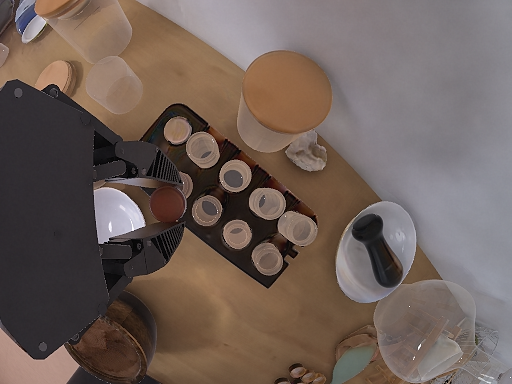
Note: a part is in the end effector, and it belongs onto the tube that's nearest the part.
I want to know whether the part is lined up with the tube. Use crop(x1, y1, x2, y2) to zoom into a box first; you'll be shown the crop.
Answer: crop(90, 130, 210, 250)
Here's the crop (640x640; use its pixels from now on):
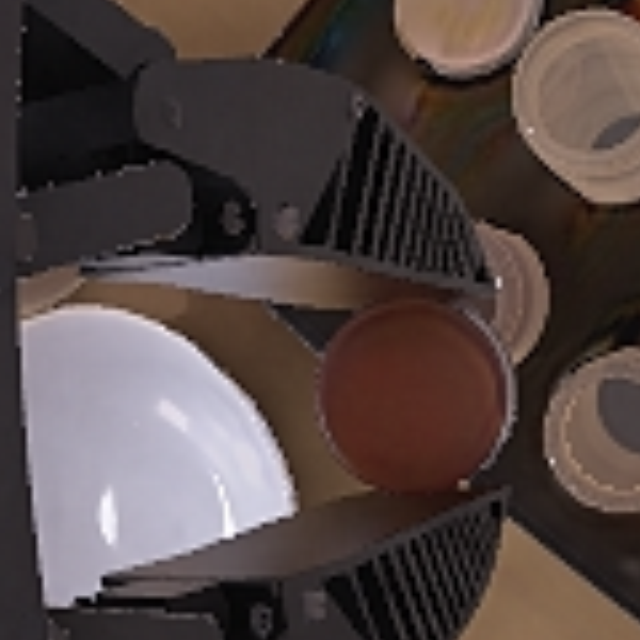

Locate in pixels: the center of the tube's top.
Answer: (436, 296)

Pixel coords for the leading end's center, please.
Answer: (422, 392)

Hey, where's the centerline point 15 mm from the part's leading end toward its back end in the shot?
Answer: (409, 397)

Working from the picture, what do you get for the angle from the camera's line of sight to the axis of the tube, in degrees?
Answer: 14°

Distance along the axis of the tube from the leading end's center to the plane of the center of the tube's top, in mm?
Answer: Unclear when looking along the axis: roughly 6 to 28 mm. A side view would settle it.

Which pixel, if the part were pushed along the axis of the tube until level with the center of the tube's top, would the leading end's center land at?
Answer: (443, 387)

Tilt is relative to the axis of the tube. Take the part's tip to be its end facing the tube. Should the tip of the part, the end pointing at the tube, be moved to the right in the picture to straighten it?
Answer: Yes

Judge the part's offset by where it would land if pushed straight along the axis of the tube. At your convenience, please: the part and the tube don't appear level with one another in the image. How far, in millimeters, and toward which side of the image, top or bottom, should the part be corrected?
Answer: Toward the top, 15 mm

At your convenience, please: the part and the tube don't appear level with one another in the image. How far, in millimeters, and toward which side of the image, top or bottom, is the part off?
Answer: Toward the bottom, 15 mm
